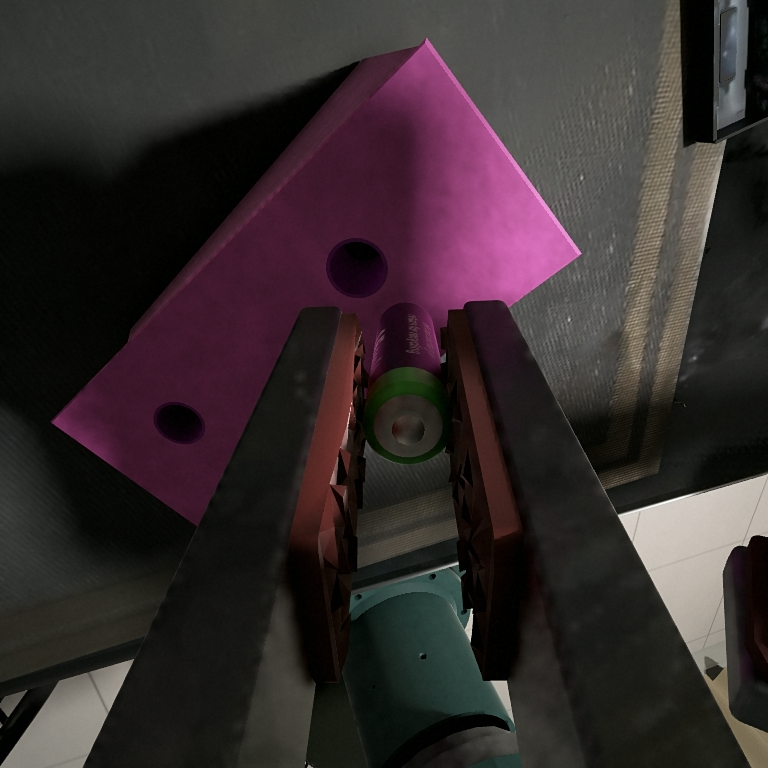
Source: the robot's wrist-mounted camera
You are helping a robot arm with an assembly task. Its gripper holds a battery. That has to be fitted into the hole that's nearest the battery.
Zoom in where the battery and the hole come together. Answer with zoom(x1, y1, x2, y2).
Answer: zoom(210, 180, 550, 520)
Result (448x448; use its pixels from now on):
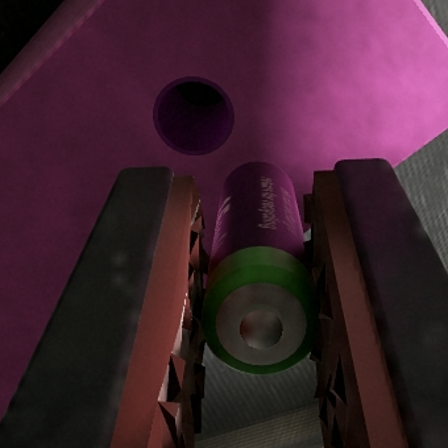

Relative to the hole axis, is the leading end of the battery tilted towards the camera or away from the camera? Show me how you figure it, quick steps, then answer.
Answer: Leading end at (257, 195)
30 mm back along its center line: (259, 270)
If it were straight, that would be at (256, 316)
The difference has a component of 43.5 px towards the camera
At about 8.16 px/mm, that's 43.5 / 8.16 = 5.3 mm
Its back end leans asin(5.3 / 30) = 10° that way, so its leading end points away from the camera
So: away

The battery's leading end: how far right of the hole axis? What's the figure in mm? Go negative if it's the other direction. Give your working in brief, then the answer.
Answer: Leading end at (257, 195), hole at (193, 117)
Gap along the axis ≈ 32.9 mm
Pushed straight in, it lands at (258, 119)
Its miss has a component of 64.8 px right
Scale that way ≈ 5.51 px/mm
Offset = 64.8 / 5.51 = 11.8 mm
So: 11.8
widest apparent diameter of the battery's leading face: 73 px
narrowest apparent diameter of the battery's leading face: 70 px
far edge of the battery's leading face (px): (252, 230)
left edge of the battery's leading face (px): (221, 190)
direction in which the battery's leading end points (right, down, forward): [0.03, -0.35, 0.94]
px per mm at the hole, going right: 5.5
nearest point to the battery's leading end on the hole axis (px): (174, 192)
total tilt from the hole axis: 10 degrees
